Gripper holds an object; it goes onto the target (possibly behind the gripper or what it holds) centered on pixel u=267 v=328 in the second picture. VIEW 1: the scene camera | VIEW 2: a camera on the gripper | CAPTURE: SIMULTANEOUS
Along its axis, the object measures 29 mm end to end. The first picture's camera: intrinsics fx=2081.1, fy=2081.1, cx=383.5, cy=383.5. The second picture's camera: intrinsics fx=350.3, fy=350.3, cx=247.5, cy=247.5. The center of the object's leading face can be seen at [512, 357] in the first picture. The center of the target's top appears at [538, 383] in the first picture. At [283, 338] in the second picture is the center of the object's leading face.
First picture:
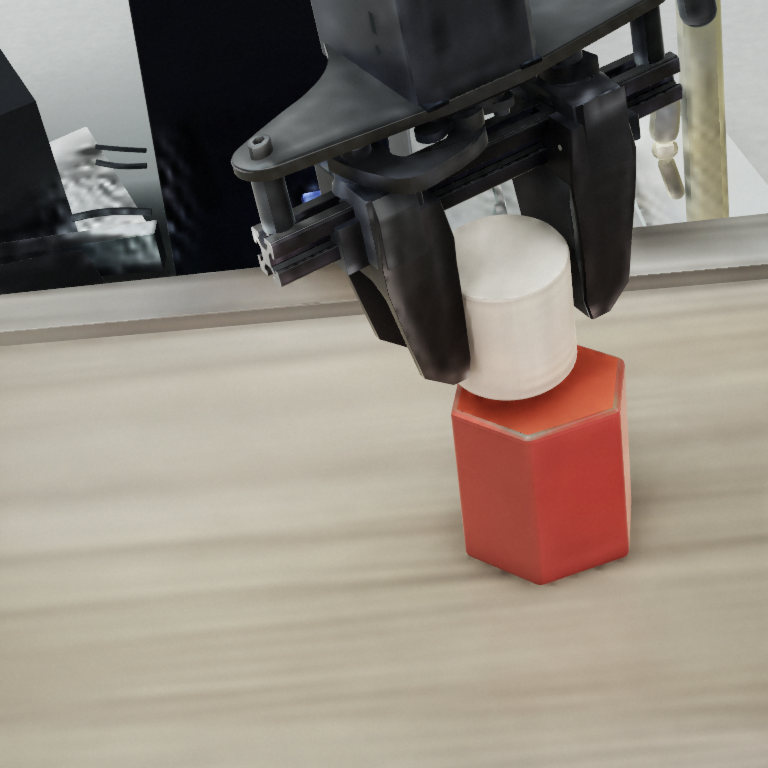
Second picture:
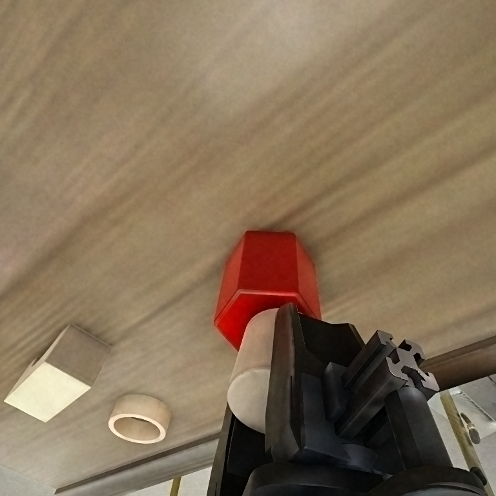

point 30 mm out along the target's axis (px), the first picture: [528, 265]
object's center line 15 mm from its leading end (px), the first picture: [506, 306]
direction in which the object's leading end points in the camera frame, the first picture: [0.12, 0.73, 0.67]
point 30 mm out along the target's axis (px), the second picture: [263, 401]
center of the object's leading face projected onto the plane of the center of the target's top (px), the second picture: [283, 327]
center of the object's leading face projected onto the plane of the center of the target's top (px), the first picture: [514, 378]

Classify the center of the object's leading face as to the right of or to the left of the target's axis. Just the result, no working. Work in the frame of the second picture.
right

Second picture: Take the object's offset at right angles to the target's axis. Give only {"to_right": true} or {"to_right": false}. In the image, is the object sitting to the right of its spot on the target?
{"to_right": true}

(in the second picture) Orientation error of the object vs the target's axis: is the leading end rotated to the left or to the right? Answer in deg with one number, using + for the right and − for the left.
6

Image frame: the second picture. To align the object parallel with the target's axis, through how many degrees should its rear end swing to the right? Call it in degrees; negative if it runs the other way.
6

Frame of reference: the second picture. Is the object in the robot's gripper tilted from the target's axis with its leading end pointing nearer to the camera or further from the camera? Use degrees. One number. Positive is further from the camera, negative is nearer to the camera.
9

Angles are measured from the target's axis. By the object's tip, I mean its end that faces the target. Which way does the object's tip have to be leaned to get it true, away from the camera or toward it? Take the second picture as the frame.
Toward

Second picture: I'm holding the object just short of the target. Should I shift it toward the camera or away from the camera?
I should shift it away from the camera.

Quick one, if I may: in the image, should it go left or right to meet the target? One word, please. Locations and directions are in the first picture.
right

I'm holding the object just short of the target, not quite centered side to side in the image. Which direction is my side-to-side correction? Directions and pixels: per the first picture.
Rightward.
